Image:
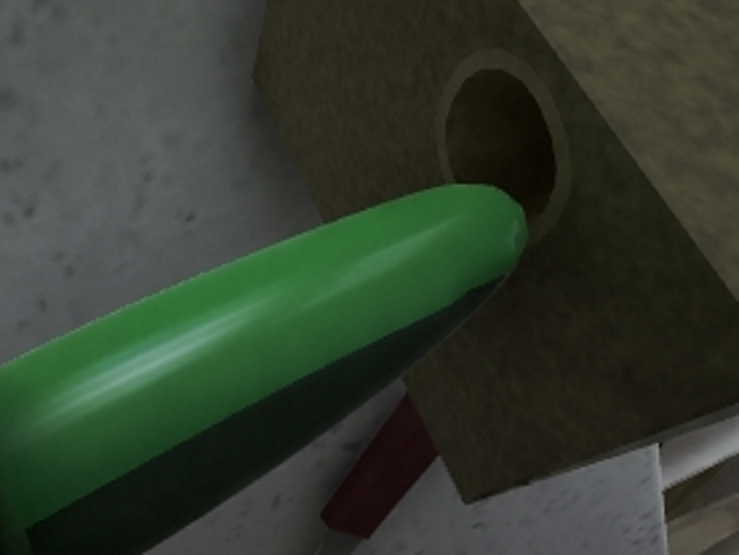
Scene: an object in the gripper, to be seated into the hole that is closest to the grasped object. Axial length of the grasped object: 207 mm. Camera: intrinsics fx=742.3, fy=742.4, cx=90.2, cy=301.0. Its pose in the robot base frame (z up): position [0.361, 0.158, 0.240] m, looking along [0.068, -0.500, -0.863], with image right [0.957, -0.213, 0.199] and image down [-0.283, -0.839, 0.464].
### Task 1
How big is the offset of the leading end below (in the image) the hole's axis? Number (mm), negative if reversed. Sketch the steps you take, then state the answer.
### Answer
Leading end at (511, 208), hole at (495, 152)
Gap along the axis ≈ 3.2 mm
Pushed straight in, it lands at (544, 199)
Its miss has a component of 58.3 px down in the image
Scale that way ≈ 10.63 px/mm
Offset = 58.3 / 10.63 = 5.5 mm
So: 5.5
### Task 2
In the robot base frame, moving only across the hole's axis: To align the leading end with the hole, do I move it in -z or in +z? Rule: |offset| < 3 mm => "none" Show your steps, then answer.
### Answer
Move down in the image ≈ -5.5 mm, along [0.00, -0.86, 0.50]
Move away from the camera ≈ 4.7 mm, along [0.00, -0.50, -0.86]
z: -5.5 × 0.5 + 4.7 × -0.86 = -6.8 mm
So: -z
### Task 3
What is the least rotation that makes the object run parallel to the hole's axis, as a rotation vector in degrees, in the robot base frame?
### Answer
[0, -7, -11]
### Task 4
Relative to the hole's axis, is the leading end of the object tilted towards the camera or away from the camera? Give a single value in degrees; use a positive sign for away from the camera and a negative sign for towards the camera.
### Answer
0
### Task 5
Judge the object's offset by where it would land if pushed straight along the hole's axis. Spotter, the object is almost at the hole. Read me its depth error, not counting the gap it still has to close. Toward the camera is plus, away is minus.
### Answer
+4.7 mm
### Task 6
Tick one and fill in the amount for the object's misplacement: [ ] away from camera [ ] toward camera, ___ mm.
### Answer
Toward camera, 4.7 mm
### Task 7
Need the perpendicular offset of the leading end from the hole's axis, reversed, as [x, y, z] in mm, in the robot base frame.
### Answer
[0.0, 2.4, -6.9]
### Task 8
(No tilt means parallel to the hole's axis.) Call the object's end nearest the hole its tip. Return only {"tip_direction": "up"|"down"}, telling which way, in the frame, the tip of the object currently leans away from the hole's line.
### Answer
{"tip_direction": "up"}
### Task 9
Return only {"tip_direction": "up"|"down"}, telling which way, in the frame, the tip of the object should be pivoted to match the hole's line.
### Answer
{"tip_direction": "down"}
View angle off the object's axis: 57 degrees
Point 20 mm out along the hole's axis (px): (302, 209)
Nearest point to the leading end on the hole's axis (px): (464, 161)
